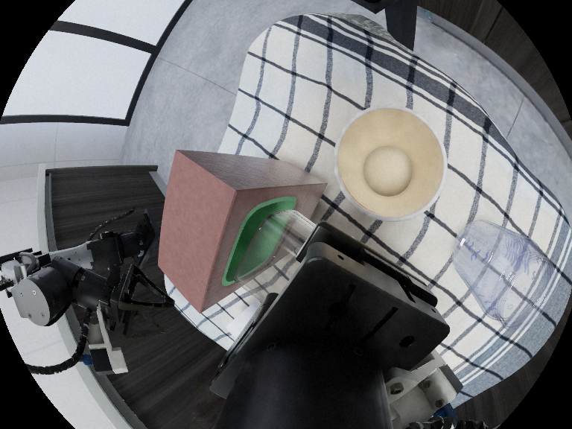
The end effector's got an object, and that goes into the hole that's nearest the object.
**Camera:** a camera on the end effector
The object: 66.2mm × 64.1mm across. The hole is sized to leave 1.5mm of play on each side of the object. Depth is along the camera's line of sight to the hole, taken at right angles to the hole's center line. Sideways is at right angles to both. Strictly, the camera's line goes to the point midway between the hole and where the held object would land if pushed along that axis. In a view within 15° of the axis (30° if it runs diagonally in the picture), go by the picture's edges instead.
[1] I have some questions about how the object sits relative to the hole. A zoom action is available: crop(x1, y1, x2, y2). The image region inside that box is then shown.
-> crop(180, 140, 350, 310)
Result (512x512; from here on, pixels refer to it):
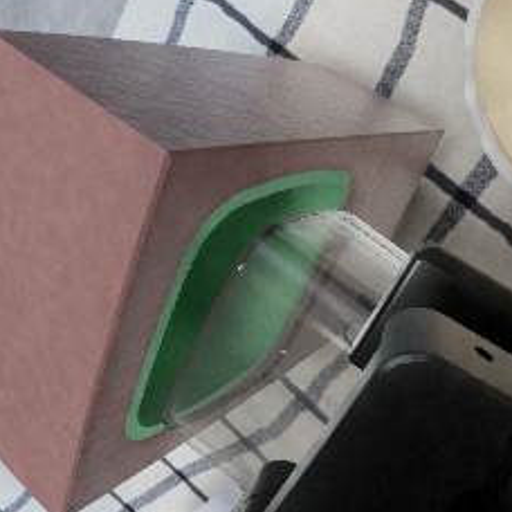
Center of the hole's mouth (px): (246, 303)
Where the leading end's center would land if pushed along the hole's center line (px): (254, 309)
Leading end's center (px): (263, 315)
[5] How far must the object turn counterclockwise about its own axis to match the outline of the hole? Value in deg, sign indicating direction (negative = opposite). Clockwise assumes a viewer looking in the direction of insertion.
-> 7
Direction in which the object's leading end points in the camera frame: [-0.79, -0.53, 0.32]
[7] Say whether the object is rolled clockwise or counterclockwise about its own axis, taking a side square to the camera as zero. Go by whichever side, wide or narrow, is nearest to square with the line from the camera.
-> Counterclockwise
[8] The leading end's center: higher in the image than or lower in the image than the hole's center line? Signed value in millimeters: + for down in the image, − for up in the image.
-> 0.0
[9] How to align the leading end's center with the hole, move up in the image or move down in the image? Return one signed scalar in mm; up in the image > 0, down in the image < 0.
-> 0.0
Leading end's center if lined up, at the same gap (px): (255, 310)
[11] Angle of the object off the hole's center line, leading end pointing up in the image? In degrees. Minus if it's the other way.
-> 1
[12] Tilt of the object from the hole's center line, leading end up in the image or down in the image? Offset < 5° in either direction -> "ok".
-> ok
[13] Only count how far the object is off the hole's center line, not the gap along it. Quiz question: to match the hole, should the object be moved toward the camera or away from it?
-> Toward it
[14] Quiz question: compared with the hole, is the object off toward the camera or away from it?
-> Away from it
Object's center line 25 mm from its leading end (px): (337, 371)
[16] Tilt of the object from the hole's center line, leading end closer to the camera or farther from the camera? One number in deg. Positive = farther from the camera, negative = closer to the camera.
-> 0
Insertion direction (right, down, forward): [-0.80, -0.51, 0.32]
